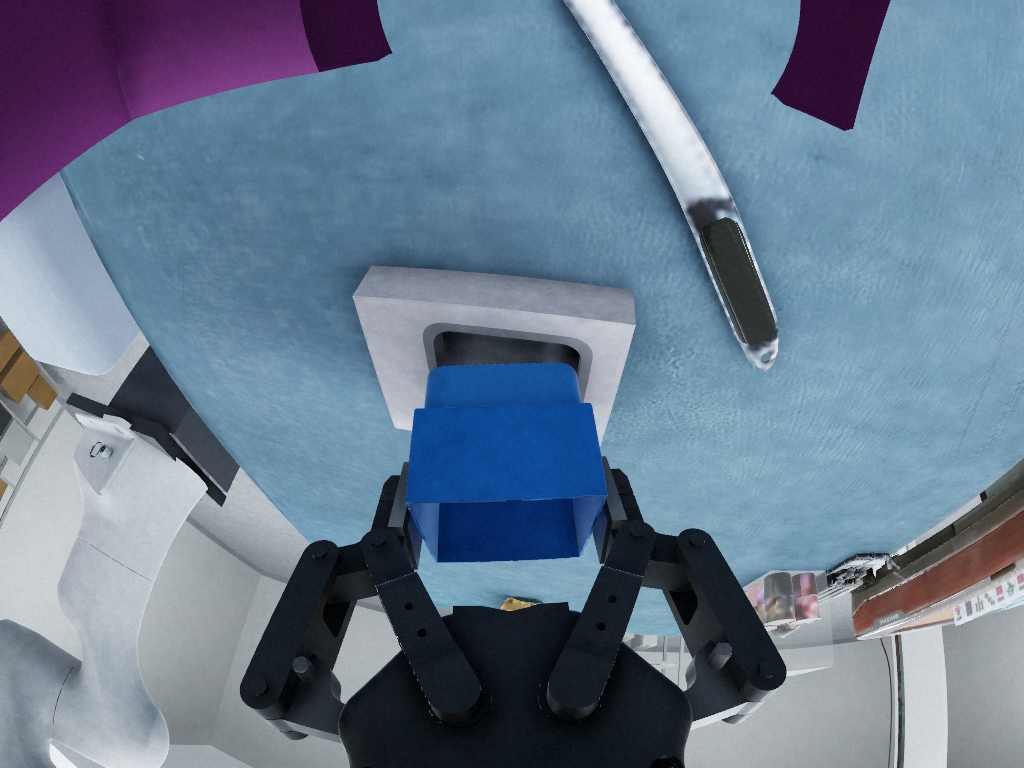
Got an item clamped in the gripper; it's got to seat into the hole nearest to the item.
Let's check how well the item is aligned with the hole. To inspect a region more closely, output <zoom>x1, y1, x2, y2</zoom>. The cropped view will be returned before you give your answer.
<zoom>300, 220, 640, 560</zoom>
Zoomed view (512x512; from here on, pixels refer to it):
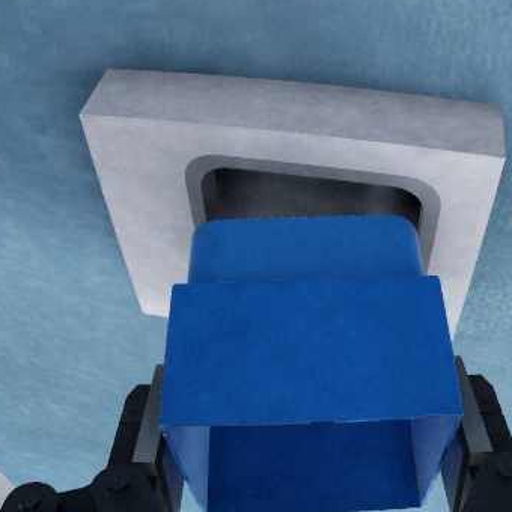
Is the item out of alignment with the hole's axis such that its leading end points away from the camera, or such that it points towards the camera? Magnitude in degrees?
2° away
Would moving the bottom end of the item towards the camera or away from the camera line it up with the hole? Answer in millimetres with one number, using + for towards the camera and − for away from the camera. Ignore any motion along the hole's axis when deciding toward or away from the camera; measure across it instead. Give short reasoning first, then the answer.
Leading end at [305, 286], hole at [310, 251]
Gap along the axis ≈ 10.5 mm
Pushed straight in, it lands at [311, 257]
Its miss has a component of 5.9 px away from the camera
Scale that way ≈ 2.13 px/mm
Offset = 5.9 / 2.13 = 2.8 mm
Answer: 2.8
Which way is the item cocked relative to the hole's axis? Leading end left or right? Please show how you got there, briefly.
Leading end at [305, 286]
50 mm back along its center line: [311, 449]
If it were straight, that would be at [271, 447]
The difference has a component of 40.0 px right
At about 4.09 px/mm, that's 40.0 / 4.09 = 9.8 mm
Its rear end leans asin(9.8 / 50) = 11° that way, so its leading end points left
Answer: left
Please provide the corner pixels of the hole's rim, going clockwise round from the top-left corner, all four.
[196, 164], [427, 190], [403, 322], [220, 298]
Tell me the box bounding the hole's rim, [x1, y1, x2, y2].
[196, 164, 427, 322]
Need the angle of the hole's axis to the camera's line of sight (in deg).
51
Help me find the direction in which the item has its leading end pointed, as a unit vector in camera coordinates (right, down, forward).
[-0.04, -0.76, 0.64]
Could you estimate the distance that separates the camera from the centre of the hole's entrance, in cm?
19.7 cm
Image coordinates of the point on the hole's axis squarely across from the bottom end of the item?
[304, 280]
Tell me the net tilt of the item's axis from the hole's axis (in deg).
11
